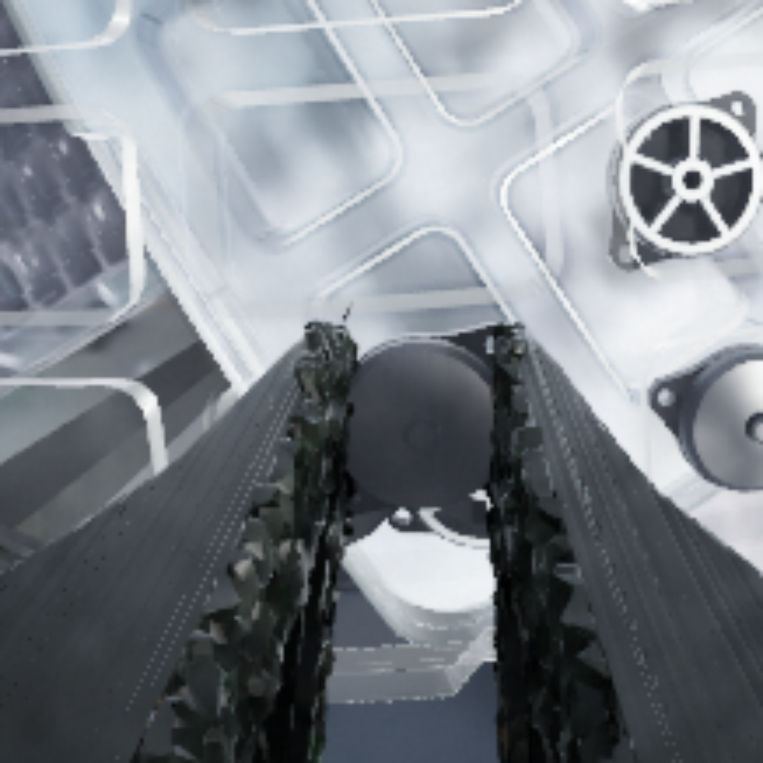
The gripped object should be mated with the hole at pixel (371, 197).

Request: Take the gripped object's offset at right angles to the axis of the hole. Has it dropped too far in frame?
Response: Yes

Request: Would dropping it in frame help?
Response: No

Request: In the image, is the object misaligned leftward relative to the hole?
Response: No
